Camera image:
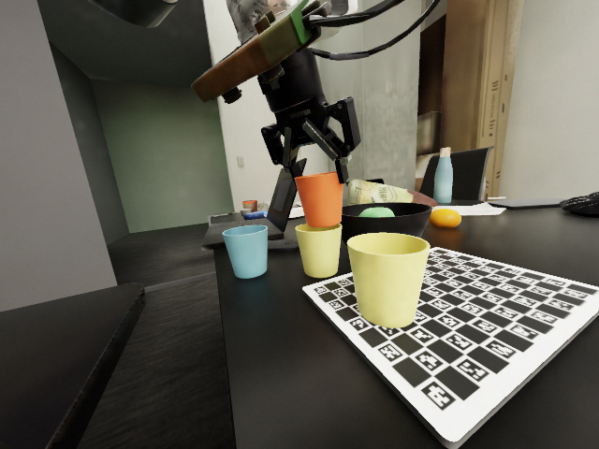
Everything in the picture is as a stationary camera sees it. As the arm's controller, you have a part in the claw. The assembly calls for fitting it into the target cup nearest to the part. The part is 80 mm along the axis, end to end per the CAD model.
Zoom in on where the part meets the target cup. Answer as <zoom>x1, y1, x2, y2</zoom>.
<zoom>260, 130, 360, 230</zoom>
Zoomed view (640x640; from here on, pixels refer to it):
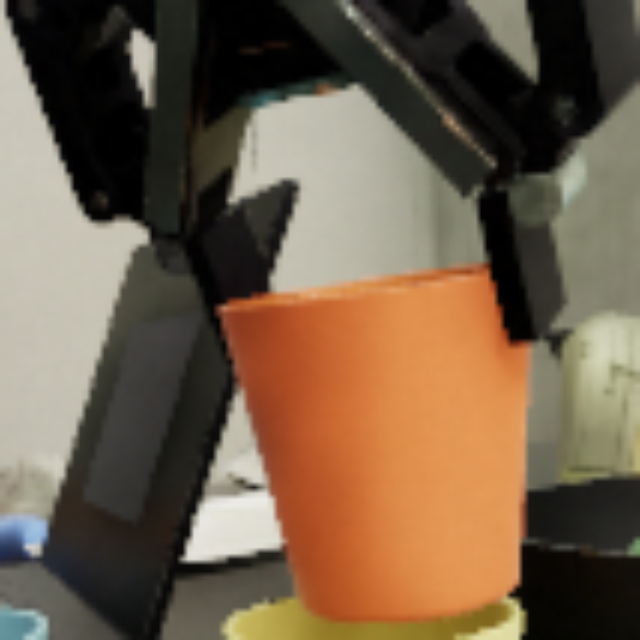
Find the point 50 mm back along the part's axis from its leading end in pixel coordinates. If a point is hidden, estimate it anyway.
x=387, y=405
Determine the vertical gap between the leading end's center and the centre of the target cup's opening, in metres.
0.004 m
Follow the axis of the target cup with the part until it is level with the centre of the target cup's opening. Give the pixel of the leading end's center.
x=409, y=609
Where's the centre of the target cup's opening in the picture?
x=371, y=615
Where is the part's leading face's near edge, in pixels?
x=412, y=625
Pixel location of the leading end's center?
x=408, y=593
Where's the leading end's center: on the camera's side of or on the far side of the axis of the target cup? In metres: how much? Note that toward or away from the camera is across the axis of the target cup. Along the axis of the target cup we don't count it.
Hard to tell from this view: somewhere between 0.012 m to the camera's side and 0.018 m to the far side. I'd look again from closer, or from another side.
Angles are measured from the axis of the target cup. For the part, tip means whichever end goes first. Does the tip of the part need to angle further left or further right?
Further left
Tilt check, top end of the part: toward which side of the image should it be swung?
Right
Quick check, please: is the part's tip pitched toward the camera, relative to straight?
No
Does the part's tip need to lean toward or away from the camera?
It needs to lean toward the camera.
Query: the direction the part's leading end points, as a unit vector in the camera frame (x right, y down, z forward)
[0.14, 0.95, 0.26]
